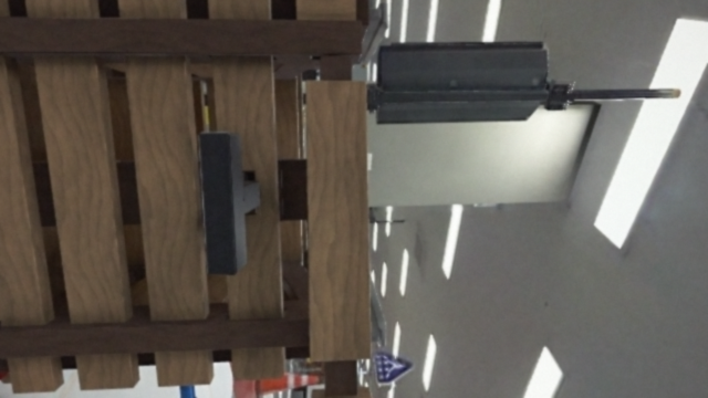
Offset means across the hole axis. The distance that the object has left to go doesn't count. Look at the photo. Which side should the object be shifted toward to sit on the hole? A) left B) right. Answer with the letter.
A
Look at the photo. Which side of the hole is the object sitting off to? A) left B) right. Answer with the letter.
B
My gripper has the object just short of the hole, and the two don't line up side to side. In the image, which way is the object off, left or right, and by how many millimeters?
Right, 2 mm
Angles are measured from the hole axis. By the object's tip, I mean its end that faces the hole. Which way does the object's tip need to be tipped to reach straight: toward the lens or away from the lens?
Toward the lens, by 11°.
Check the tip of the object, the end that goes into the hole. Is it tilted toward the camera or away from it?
Away from it
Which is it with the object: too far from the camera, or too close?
Too close to the camera, 5 mm.
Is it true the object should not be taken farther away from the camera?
No
